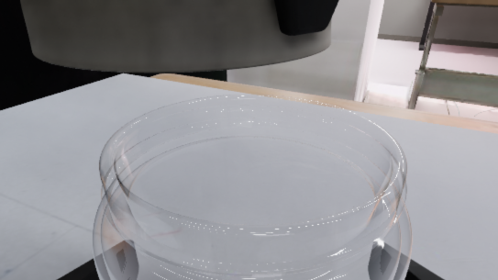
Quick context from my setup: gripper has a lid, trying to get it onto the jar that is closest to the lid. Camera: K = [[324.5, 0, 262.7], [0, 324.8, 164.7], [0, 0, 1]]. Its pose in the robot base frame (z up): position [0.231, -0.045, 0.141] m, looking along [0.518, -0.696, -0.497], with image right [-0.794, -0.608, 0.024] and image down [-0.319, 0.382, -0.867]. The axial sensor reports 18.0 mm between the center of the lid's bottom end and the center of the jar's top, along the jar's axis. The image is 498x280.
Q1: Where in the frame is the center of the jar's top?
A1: (255, 135)
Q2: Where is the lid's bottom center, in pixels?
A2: (192, 39)
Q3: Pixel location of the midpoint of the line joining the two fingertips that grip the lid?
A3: (187, 18)
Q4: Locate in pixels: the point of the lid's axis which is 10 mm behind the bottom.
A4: (189, 2)
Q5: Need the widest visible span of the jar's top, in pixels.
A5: 310
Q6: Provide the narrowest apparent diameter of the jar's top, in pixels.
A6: 140
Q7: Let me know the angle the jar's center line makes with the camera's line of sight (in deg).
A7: 65
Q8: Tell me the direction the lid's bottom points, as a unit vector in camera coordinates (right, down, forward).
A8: [0.00, 0.87, 0.50]
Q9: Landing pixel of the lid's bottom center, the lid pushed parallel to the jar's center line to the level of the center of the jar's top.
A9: (197, 95)
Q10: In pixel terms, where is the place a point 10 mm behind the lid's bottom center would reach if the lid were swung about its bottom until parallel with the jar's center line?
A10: (189, 2)
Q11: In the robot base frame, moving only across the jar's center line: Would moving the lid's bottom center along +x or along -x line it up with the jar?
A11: -x
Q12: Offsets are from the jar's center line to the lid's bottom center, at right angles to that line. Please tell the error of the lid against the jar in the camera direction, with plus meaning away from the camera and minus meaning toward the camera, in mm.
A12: +33.3 mm
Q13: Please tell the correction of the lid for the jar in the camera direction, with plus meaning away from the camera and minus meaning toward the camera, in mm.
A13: -33.3 mm
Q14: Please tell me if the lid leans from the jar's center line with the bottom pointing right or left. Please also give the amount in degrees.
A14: 1° right
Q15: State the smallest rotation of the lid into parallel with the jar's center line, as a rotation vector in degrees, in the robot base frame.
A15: [1, -1, 0]
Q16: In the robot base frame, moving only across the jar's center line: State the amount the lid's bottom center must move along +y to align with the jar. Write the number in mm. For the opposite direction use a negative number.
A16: 12.4
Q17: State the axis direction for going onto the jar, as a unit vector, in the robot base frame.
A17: [0.00, 0.00, -1.00]
